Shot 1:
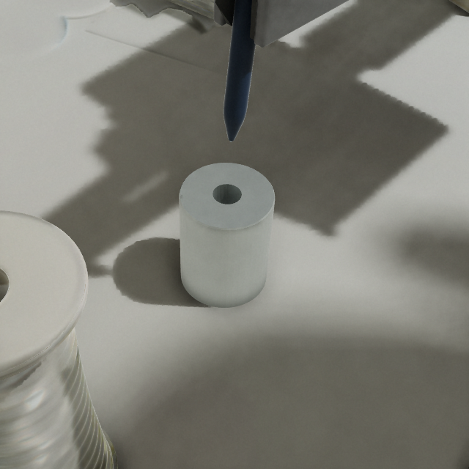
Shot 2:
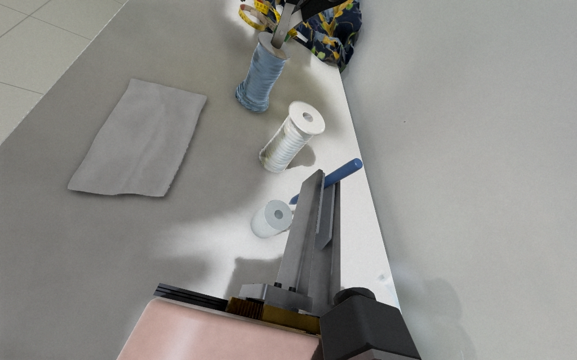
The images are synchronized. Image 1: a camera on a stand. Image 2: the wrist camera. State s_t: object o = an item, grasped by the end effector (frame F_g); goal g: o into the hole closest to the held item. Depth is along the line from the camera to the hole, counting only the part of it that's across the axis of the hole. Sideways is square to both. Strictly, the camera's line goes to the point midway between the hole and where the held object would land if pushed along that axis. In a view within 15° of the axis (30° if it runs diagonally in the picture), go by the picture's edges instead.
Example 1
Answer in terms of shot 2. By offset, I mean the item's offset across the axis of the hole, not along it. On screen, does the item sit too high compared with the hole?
Yes
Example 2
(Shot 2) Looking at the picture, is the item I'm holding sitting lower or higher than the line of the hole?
higher
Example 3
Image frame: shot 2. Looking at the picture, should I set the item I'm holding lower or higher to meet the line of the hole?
lower
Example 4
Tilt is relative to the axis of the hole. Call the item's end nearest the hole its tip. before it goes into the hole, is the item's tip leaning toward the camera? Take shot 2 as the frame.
no
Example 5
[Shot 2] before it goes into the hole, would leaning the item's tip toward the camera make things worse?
no
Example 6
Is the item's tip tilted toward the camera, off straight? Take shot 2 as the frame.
No.
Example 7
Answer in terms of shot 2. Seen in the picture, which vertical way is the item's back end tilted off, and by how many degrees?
Down, 2°
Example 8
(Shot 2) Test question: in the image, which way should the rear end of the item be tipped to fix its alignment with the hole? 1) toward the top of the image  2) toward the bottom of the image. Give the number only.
1
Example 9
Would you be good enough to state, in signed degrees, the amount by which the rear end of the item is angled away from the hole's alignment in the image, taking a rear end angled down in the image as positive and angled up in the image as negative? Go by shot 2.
+2°
